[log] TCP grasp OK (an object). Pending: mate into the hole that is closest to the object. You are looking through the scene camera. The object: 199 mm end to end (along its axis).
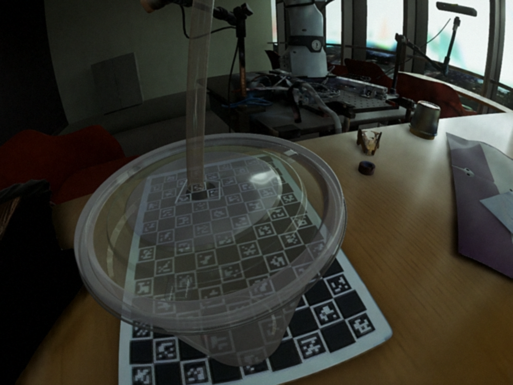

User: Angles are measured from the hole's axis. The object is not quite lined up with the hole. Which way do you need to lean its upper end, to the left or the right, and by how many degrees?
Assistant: To the left, 10°
